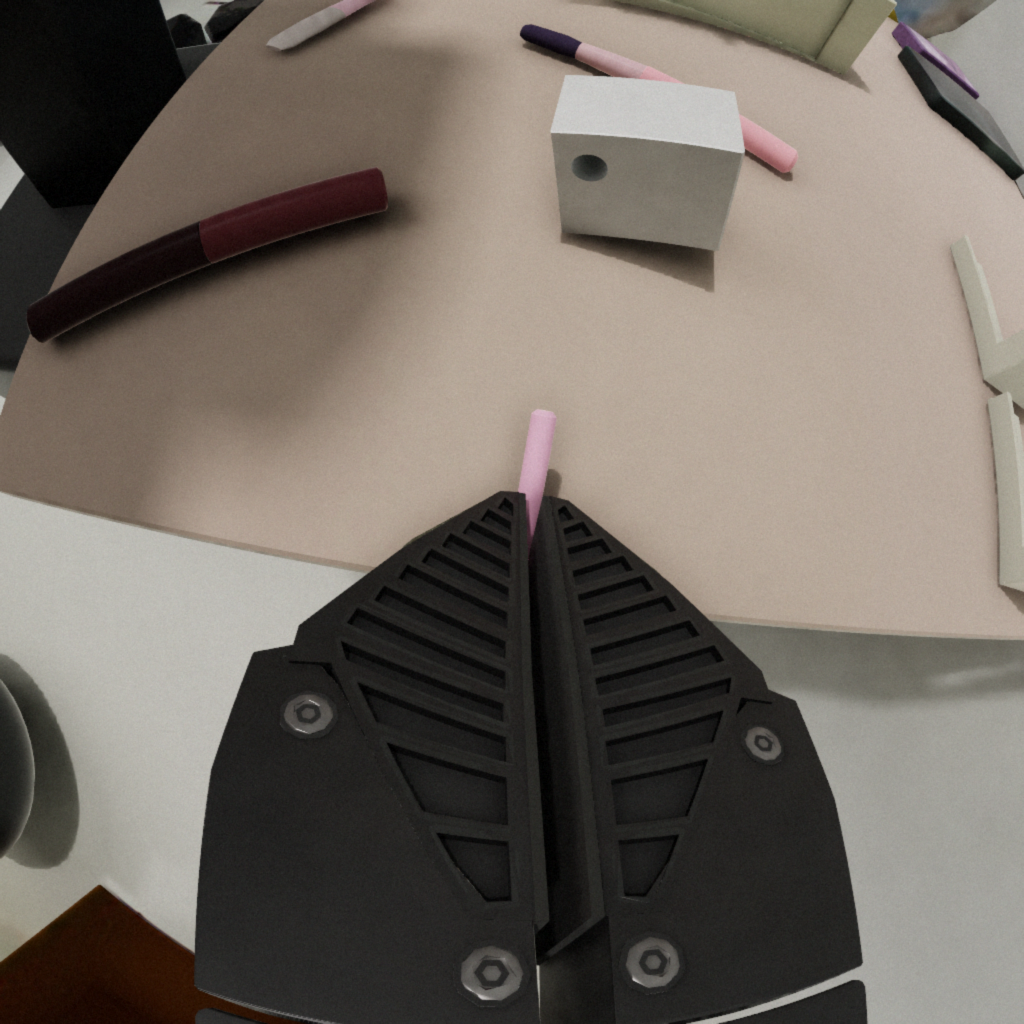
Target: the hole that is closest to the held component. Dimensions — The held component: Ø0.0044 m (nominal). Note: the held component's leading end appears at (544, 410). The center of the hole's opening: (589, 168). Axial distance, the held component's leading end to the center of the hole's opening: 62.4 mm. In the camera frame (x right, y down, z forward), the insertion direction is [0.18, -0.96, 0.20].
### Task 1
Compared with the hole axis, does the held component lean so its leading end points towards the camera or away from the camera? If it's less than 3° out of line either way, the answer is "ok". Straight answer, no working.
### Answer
Towards

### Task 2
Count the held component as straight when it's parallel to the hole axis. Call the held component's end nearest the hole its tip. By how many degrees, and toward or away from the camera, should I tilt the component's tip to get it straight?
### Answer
27 degrees, away from the camera.

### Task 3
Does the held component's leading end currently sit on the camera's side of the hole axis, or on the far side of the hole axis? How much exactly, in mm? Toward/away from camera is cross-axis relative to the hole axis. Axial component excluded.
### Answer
Far side, 1 mm

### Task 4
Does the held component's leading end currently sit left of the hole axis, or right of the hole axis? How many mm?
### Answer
0 mm
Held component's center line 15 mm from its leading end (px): (530, 495)
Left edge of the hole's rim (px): (570, 165)
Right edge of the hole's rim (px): (607, 171)
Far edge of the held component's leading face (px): (545, 409)
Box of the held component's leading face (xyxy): [532, 408, 557, 413]
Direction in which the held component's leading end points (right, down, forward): [0.16, -0.95, -0.27]
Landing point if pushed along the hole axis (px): (587, 169)
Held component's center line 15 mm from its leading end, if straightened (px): (529, 495)
